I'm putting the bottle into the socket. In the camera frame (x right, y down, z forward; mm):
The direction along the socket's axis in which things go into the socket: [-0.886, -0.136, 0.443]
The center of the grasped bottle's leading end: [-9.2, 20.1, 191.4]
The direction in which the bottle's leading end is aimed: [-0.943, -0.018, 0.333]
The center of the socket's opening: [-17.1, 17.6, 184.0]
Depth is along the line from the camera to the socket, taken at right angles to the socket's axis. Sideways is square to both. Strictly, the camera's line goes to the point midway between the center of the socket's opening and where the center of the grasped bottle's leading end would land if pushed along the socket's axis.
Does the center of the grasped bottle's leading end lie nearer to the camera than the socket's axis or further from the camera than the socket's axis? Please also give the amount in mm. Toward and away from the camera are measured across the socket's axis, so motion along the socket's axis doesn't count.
Further, 10.4 mm

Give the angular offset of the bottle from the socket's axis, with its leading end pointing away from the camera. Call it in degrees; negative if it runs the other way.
-6

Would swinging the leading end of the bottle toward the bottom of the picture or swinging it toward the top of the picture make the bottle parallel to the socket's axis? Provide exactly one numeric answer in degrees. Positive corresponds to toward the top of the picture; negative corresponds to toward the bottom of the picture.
8
